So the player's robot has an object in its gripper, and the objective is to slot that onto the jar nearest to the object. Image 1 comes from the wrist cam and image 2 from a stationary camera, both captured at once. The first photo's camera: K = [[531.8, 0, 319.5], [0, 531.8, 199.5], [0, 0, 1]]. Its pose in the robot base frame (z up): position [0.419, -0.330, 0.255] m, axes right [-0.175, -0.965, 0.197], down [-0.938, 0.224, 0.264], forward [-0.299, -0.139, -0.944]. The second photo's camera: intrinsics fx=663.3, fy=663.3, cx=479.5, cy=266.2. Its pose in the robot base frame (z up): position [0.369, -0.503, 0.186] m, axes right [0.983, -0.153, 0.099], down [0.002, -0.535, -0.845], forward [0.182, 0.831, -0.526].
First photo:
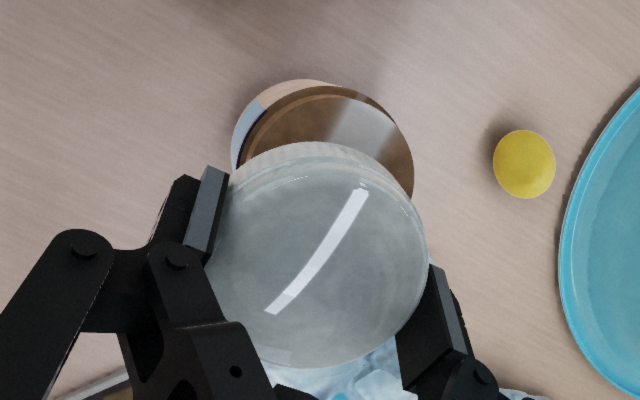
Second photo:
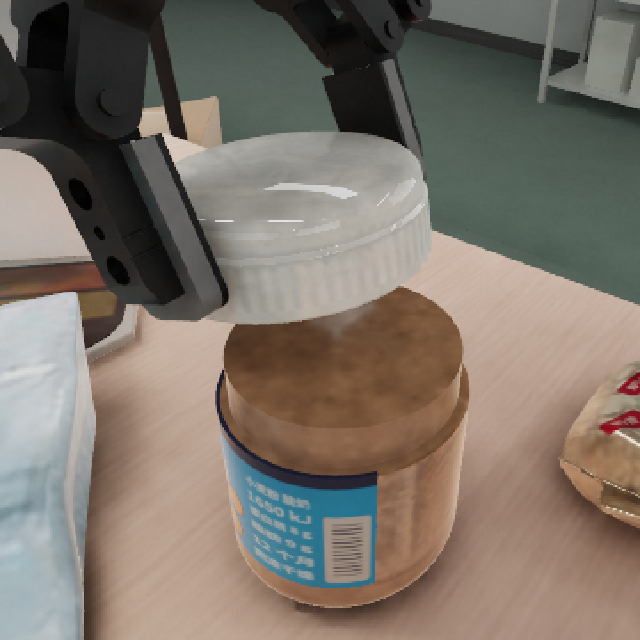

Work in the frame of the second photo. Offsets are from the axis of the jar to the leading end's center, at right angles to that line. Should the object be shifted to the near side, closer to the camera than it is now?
Yes

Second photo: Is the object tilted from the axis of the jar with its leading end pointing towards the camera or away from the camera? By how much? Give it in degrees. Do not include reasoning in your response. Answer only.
towards, 5°
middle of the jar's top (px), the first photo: [333, 184]
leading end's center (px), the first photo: [309, 242]
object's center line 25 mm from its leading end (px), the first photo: [319, 283]
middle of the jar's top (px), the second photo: [347, 342]
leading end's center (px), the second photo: [300, 253]
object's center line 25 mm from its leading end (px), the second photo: [284, 163]
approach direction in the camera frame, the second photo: [-0.10, 0.84, 0.53]
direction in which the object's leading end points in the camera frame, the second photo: [0.04, 0.88, 0.47]
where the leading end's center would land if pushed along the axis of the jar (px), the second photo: [303, 310]
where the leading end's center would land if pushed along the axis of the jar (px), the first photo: [300, 225]

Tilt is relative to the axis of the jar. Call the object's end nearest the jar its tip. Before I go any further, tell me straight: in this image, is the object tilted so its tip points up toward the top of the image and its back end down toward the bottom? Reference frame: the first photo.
Yes

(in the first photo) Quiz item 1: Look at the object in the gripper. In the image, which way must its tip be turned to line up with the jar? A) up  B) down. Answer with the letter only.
B

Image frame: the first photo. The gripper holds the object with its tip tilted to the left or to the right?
The tip is tilted to the right.

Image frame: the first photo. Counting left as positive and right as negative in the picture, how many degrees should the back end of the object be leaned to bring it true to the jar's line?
-4°
